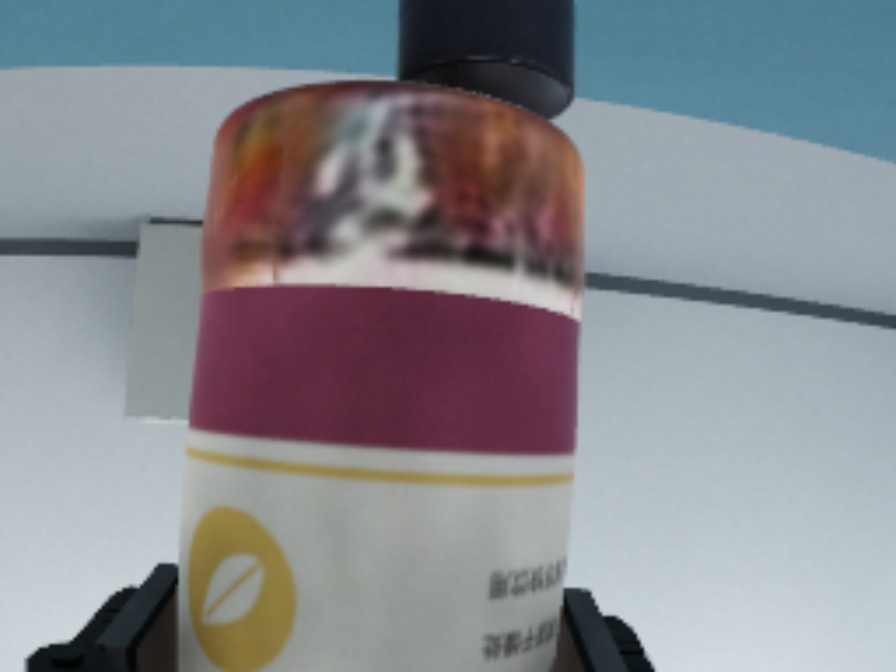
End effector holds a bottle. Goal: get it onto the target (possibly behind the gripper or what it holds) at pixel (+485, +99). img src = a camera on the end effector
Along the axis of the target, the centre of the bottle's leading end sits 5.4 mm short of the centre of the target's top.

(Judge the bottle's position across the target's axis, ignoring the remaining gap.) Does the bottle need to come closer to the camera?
Yes.
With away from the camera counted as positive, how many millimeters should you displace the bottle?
-5.0 mm
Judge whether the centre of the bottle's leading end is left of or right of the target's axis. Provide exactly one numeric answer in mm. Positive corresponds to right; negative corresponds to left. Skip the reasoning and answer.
-14.3
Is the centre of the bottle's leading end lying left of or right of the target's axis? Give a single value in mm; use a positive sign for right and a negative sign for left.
-14.3
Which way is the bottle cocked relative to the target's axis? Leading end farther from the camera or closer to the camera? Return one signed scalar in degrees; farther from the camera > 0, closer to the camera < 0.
-4
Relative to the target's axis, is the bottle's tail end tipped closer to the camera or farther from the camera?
Farther
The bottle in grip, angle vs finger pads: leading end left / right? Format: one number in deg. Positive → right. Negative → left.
1
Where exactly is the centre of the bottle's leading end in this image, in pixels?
[399, 135]
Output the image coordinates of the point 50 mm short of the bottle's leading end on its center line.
[378, 425]
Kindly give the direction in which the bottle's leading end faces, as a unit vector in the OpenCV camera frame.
[0.07, -1.00, -0.05]
